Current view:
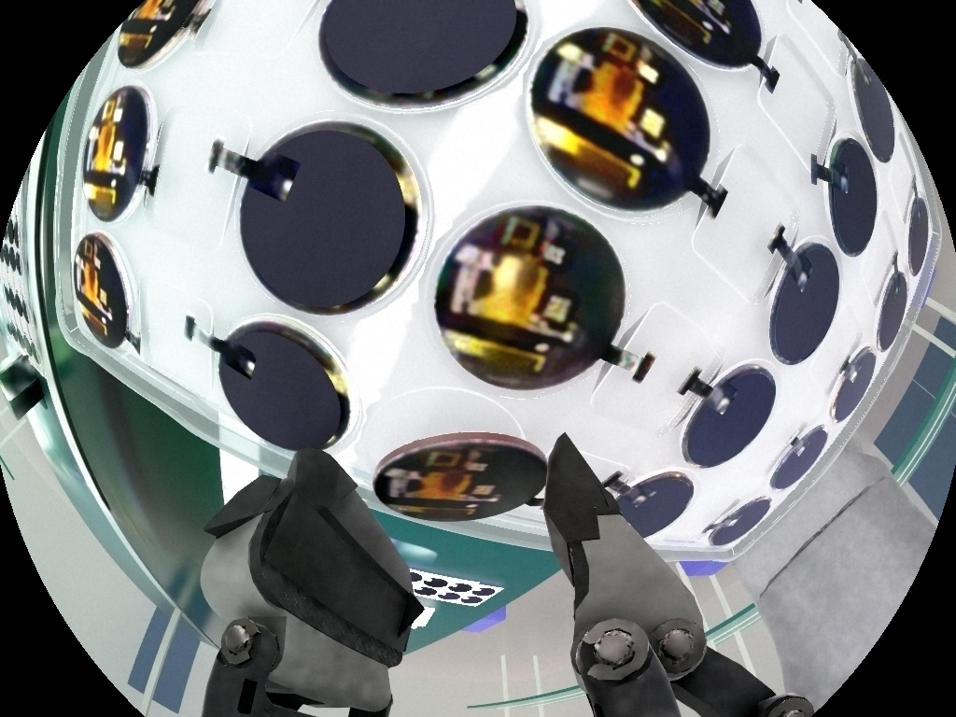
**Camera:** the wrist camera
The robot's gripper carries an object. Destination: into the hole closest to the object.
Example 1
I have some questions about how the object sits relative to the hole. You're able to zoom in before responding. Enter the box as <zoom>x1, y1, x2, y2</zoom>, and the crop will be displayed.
<zoom>290, 290, 610, 610</zoom>
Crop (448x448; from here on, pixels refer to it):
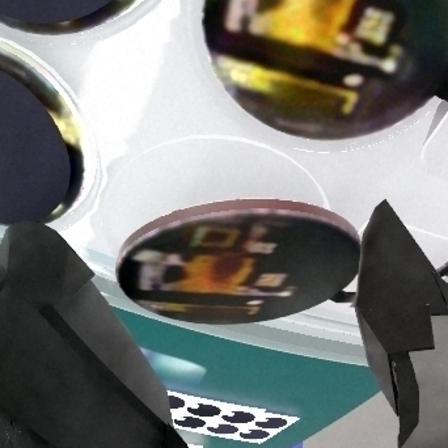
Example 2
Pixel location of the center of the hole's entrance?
(215, 235)
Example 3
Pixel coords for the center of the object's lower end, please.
(239, 267)
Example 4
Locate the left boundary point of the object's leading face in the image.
(117, 269)
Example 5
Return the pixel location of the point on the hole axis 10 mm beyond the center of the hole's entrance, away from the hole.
(213, 270)
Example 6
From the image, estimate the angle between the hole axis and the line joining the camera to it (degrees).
45°
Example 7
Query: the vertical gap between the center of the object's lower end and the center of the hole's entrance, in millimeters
12.2 mm
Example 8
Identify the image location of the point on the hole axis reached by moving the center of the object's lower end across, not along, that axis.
(212, 279)
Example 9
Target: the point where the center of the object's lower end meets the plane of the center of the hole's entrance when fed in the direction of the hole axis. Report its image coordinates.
(240, 223)
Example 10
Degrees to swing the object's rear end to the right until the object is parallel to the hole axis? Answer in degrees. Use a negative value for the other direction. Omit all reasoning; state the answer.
-6
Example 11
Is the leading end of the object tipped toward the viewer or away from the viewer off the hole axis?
Toward
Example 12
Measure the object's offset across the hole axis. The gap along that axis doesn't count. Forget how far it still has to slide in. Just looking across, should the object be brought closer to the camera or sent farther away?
farther away
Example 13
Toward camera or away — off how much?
4.0 mm toward the camera.
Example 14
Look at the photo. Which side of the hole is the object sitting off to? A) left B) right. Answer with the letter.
B
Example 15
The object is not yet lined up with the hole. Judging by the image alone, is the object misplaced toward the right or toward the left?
Toward the right
